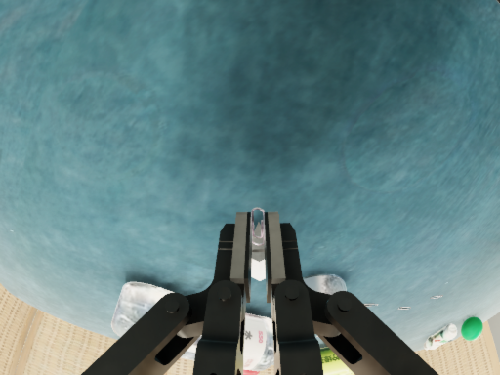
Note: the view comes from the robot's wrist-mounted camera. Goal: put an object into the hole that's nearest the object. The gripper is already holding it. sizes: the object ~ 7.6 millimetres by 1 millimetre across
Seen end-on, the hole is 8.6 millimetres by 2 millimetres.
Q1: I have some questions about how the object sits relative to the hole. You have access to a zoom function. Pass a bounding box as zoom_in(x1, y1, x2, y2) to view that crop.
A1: zoom_in(200, 200, 300, 300)
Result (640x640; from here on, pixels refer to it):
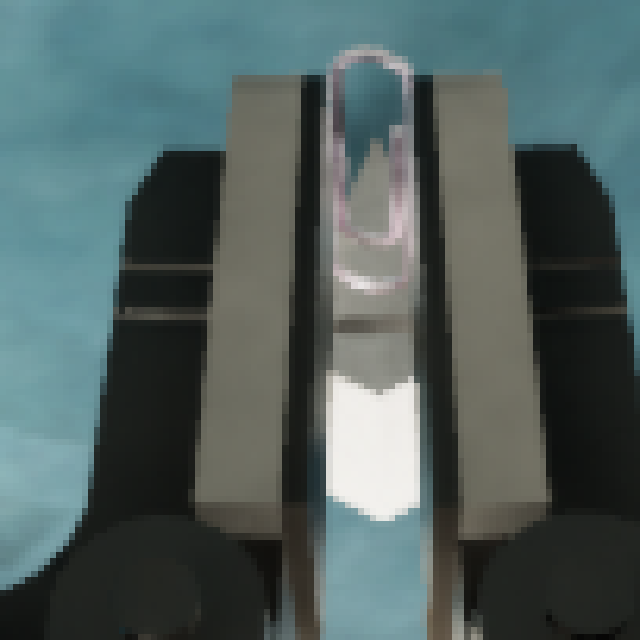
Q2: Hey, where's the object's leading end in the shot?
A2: (371, 288)
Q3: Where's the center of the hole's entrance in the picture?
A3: (378, 324)
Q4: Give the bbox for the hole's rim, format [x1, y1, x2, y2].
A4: [333, 314, 424, 334]
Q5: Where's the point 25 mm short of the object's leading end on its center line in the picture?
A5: (366, 86)
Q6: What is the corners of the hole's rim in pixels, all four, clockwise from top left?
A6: (333, 317), (424, 314), (424, 332), (333, 334)
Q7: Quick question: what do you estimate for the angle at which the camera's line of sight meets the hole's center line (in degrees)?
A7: 35 deg
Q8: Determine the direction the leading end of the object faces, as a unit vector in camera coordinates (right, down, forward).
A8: [0.04, 0.76, 0.65]
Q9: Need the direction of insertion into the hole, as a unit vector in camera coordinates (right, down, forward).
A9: [0.05, 0.76, 0.65]
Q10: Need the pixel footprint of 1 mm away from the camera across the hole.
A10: 8.6
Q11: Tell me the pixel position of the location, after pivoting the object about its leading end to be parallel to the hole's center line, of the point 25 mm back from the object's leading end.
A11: (362, 85)
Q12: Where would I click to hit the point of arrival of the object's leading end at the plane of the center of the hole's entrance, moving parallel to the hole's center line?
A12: (375, 384)
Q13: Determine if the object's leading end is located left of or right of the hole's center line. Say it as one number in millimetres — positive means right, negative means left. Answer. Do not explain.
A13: -0.5
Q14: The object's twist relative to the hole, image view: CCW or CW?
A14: CW
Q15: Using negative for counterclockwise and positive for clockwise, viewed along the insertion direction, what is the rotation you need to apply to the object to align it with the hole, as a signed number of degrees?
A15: -13°
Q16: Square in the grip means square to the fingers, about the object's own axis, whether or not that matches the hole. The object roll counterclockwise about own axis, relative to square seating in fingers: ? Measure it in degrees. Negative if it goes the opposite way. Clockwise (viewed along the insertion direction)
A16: -13
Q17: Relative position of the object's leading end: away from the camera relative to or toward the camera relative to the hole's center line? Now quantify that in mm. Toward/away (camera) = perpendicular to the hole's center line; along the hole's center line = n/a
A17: toward, 6.7 mm
